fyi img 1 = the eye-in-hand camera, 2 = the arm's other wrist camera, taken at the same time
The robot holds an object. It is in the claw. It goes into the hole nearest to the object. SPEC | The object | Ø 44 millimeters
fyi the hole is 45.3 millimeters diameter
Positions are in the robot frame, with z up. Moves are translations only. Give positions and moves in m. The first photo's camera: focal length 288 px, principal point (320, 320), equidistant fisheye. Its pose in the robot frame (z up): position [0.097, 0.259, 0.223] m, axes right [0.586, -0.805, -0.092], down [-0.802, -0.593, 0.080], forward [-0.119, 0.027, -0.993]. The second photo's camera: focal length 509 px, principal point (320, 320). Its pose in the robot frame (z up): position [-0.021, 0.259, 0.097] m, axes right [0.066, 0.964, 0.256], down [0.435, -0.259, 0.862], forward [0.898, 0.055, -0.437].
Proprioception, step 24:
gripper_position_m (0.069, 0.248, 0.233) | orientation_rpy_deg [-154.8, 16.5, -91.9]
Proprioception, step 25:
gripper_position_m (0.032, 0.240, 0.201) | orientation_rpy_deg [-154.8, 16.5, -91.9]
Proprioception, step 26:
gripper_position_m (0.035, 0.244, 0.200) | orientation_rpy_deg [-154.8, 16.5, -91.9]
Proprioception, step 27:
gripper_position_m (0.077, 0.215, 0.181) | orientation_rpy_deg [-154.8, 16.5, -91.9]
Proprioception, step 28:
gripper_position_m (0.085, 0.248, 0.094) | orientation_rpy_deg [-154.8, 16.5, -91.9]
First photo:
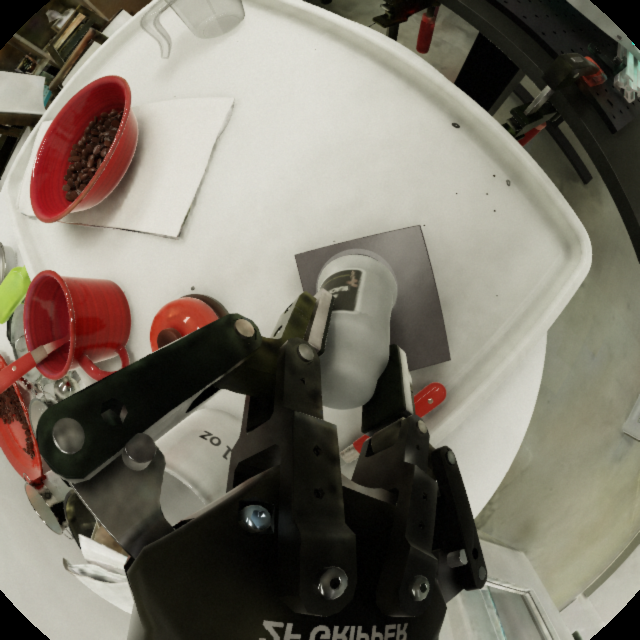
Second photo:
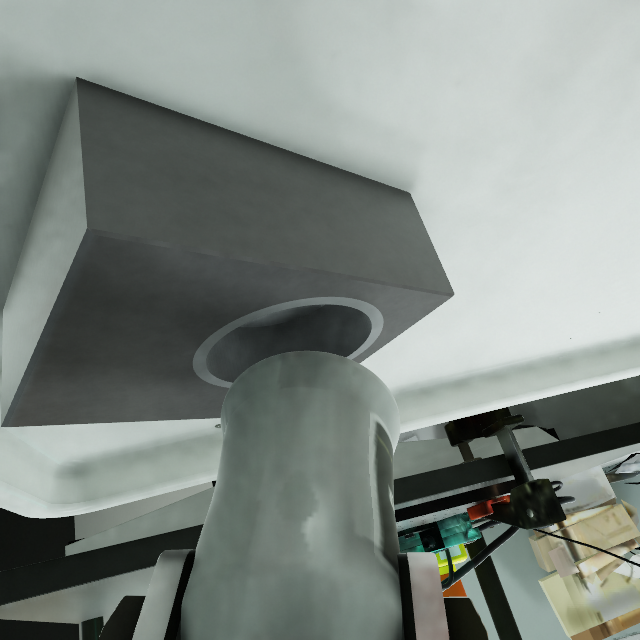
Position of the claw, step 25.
(0.032, 0.240, 0.201)

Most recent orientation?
[-154.8, 16.5, -91.9]
